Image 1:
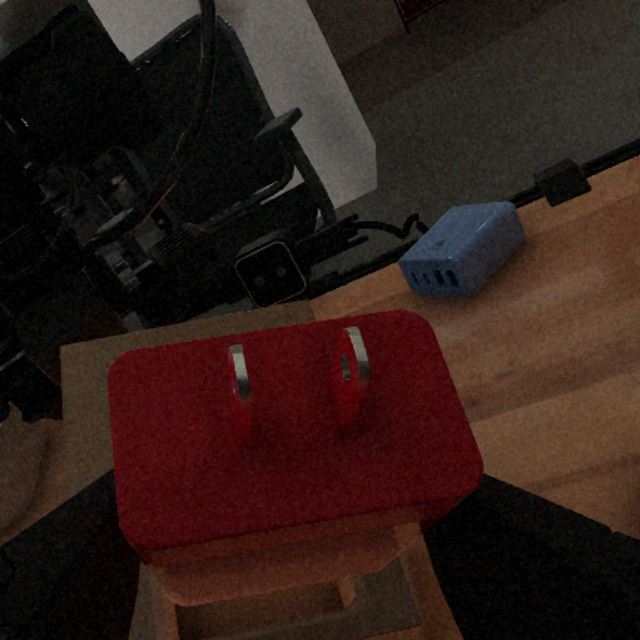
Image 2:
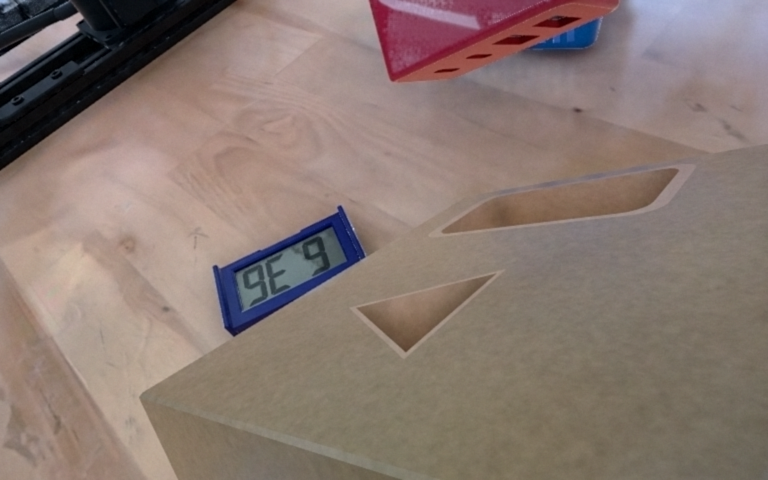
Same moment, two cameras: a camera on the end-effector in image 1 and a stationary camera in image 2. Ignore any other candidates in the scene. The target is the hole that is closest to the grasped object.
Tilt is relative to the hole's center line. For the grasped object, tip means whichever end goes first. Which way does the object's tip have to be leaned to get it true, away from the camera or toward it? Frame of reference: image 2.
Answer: Away
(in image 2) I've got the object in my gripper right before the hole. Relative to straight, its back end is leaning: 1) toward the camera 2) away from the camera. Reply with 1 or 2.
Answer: 2
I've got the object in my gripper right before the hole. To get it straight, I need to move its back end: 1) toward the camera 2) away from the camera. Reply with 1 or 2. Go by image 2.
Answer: 1
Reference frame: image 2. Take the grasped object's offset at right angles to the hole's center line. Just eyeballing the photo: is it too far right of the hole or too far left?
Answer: It's too far left.
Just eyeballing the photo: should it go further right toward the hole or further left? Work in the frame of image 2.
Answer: It should go further right.
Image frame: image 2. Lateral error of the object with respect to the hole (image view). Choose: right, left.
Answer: Left
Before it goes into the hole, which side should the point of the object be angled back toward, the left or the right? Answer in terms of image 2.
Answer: It should be angled back toward the right.
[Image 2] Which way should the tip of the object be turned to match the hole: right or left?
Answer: Right
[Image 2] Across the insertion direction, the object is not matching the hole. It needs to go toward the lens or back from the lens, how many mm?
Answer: Toward the lens, 3 mm.
